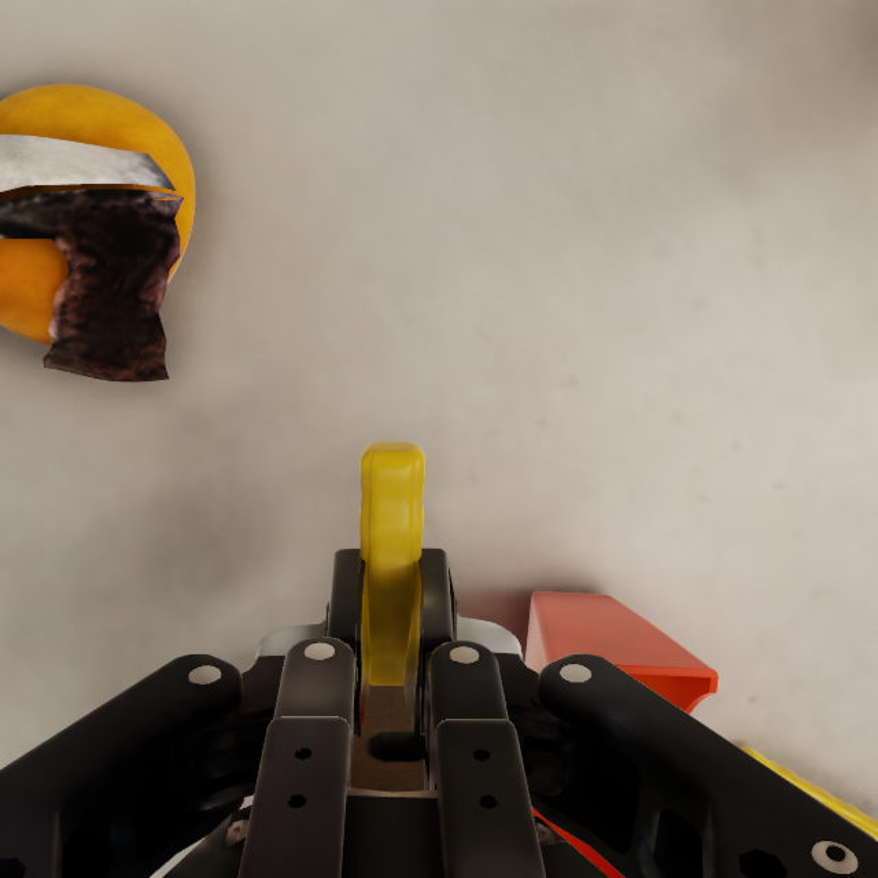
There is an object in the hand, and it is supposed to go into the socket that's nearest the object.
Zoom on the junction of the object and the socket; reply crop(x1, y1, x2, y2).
crop(240, 480, 620, 860)
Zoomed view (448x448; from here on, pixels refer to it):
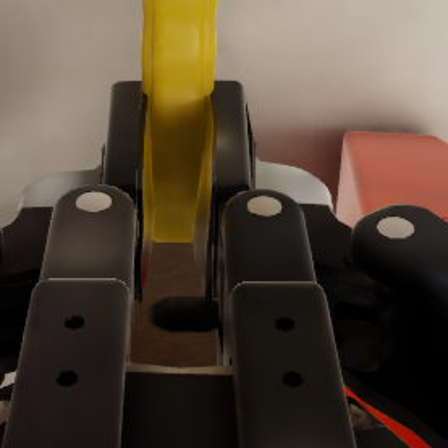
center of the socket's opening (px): (188,314)
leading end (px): (174,231)
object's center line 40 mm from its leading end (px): (177,30)
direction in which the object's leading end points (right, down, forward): [-0.03, 0.96, 0.28]
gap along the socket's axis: 16.4 mm
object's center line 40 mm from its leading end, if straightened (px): (181,23)
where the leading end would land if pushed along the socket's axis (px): (172,312)
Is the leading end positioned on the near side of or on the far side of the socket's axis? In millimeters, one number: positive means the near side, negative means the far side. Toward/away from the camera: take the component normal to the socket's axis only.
-0.3
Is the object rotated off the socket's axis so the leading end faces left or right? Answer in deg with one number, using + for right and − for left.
0.7
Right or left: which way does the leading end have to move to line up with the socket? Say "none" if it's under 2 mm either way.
right
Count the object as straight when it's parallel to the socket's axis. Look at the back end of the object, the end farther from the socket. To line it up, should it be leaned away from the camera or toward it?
Away
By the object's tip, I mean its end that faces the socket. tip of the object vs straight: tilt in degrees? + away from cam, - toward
+6.1°
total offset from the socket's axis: 3.2 mm
